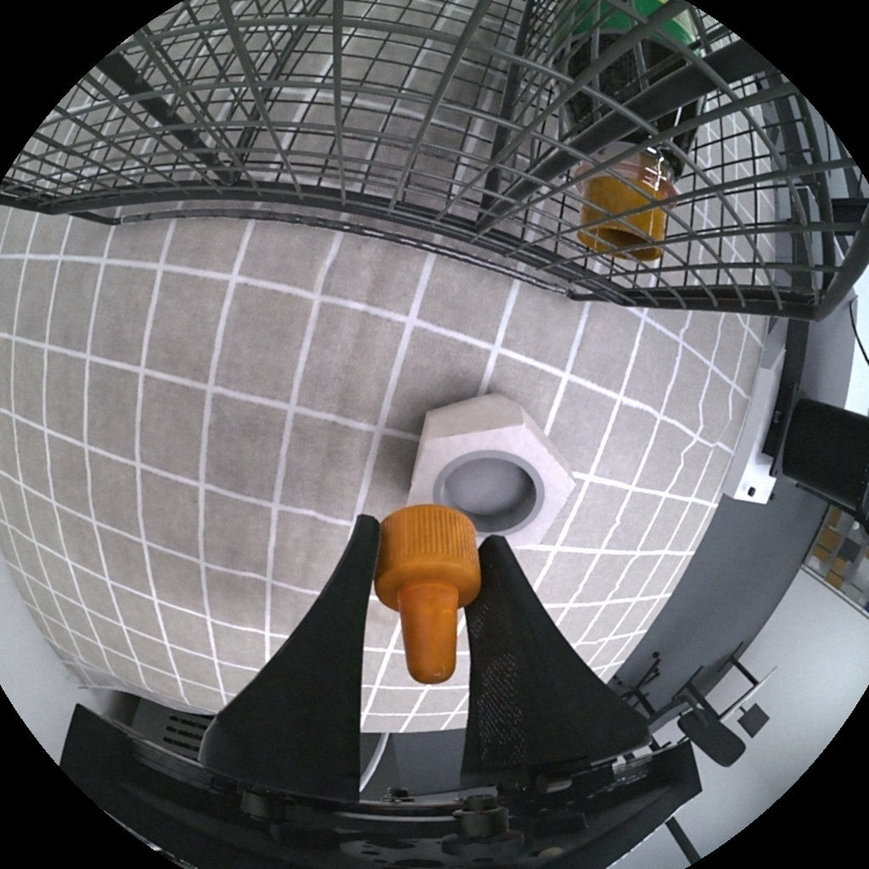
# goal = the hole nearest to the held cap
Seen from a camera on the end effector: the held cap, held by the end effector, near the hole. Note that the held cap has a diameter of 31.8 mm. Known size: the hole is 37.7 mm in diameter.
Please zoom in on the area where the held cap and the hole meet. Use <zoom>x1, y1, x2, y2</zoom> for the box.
<zoom>180, 360, 580, 760</zoom>
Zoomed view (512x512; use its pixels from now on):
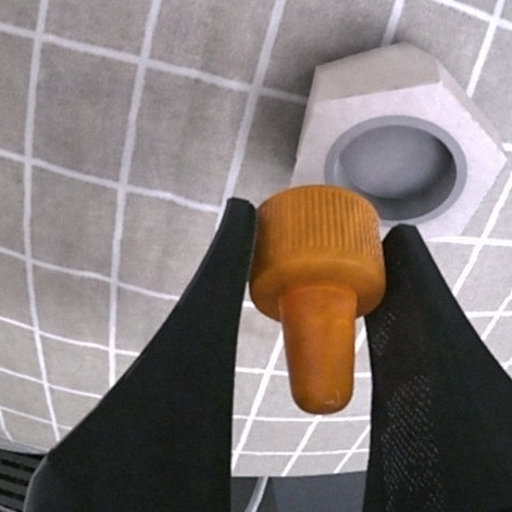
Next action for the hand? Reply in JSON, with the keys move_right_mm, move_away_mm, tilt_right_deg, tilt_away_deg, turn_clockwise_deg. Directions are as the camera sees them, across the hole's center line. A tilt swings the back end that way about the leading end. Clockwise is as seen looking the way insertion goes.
{"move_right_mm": 20.1, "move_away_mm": 5.6, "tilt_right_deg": -11, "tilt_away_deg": -3, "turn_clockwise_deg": 0}
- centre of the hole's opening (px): [395, 177]
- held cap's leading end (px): [314, 230]
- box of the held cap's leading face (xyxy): [248, 182, 379, 267]
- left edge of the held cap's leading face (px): [248, 230]
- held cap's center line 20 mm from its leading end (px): [318, 298]
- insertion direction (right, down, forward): [0.14, -0.47, 0.87]
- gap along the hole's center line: 31 mm
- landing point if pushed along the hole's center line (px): [330, 155]
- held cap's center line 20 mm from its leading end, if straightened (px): [299, 295]
